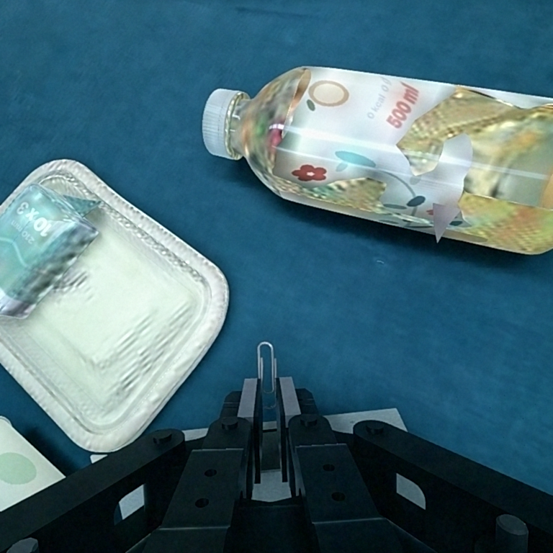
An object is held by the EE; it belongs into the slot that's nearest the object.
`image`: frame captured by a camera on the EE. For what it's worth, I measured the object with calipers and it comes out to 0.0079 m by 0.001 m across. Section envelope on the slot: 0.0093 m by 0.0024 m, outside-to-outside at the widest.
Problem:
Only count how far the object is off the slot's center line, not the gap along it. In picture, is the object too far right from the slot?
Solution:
Yes
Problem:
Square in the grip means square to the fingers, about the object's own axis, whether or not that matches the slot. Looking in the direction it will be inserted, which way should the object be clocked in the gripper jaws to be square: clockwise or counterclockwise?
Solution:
Counterclockwise
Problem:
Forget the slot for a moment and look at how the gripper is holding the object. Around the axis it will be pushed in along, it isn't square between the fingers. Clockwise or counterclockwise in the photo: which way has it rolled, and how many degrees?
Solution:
clockwise, 17 degrees
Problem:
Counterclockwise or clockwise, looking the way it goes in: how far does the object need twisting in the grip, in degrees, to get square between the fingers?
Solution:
counterclockwise, 17 degrees
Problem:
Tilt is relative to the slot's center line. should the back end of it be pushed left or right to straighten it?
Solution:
left
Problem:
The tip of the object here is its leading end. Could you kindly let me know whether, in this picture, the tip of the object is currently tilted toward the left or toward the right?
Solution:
The tip is tilted toward the left.
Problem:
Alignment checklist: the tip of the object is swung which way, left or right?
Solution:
left
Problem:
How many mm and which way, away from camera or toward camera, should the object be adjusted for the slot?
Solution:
4.8 mm away from the camera.
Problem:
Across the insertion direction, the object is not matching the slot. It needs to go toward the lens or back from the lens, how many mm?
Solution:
Back from the lens, 4.8 mm.
